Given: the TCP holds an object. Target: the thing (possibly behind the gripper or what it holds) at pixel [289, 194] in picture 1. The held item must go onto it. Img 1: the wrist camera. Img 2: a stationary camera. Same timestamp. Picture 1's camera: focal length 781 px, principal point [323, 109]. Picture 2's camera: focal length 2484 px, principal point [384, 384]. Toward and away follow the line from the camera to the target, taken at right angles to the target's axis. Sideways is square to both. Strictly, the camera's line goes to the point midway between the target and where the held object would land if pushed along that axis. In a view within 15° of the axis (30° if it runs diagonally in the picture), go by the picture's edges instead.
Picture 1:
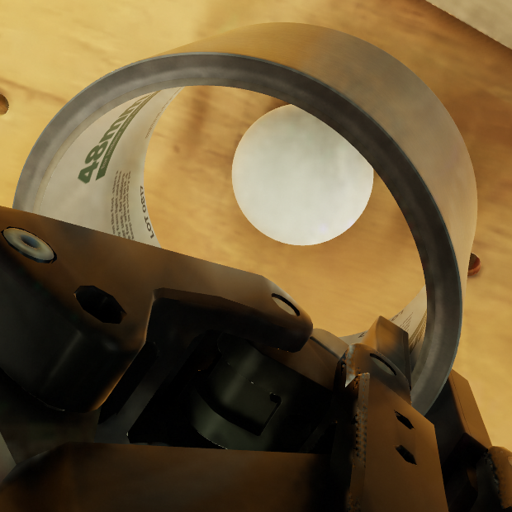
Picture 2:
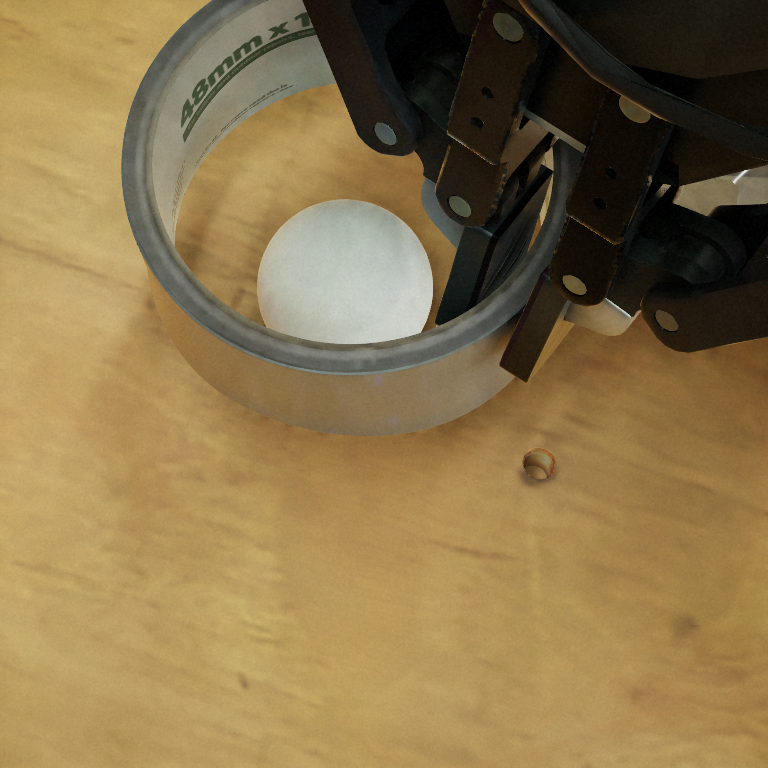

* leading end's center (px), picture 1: [289, 196]
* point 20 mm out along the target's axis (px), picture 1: [273, 220]
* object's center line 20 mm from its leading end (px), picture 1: [264, 224]
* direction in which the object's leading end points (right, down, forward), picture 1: [0.25, -0.21, 0.94]
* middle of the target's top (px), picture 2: [350, 256]
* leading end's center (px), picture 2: [358, 239]
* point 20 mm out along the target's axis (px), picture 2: [357, 221]
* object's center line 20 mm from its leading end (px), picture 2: [355, 205]
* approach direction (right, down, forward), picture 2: [-0.08, 0.32, 0.94]
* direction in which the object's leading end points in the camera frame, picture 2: [0.02, 0.30, 0.95]
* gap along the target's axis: 5.9 mm
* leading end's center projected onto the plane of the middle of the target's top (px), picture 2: [356, 249]
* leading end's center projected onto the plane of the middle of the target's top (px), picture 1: [294, 189]
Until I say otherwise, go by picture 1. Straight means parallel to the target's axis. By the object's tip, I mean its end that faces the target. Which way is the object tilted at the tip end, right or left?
Right
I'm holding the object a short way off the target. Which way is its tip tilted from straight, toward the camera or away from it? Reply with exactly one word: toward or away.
toward
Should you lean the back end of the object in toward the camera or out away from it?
toward
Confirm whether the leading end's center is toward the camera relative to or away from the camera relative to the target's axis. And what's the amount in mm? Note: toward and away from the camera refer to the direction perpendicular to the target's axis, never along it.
toward, 1.9 mm
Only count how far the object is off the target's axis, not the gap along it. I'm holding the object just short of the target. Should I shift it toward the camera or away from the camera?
I should shift it away from the camera.
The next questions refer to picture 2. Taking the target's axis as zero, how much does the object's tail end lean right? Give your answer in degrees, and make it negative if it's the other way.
-6
